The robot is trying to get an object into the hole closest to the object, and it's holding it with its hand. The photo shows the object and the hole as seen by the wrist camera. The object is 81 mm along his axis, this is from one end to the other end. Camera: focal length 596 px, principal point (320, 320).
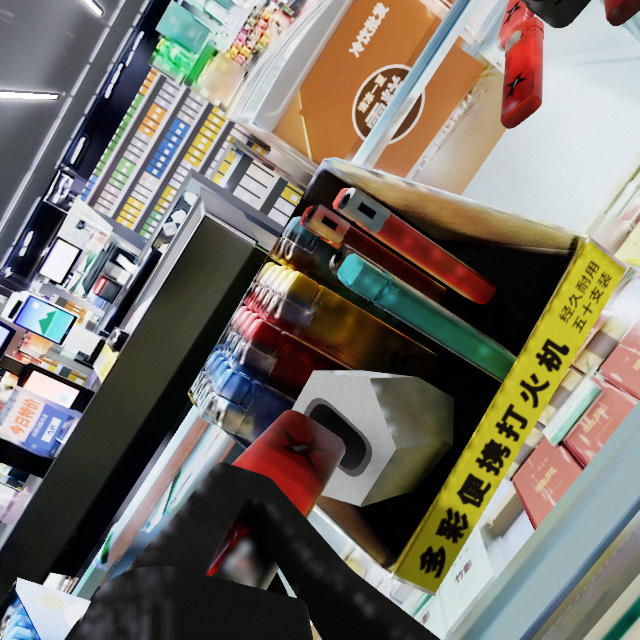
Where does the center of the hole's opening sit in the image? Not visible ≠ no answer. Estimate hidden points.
(335, 436)
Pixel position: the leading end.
(312, 434)
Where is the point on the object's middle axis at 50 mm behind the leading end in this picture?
(257, 507)
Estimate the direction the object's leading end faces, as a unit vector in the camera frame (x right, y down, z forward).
[0.25, -0.16, 0.95]
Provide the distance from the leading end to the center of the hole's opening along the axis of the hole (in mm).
15.3 mm
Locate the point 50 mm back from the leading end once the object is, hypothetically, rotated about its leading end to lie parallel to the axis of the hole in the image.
(189, 451)
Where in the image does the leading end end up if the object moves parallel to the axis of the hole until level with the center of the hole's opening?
(340, 431)
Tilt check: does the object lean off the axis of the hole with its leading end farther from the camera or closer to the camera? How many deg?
farther, 20°
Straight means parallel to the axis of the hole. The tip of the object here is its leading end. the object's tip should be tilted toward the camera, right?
yes
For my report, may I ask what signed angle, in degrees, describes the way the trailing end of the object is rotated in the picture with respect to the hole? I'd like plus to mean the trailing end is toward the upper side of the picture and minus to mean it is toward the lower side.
-18°
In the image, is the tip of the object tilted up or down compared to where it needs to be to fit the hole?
up
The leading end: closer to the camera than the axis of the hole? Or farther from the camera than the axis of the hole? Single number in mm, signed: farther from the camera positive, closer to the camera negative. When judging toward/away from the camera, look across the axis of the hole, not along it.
-2.6
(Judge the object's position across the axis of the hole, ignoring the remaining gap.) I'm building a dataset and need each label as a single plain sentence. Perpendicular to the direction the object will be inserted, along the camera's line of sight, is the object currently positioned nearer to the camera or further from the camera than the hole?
It is positioned nearer to the camera.
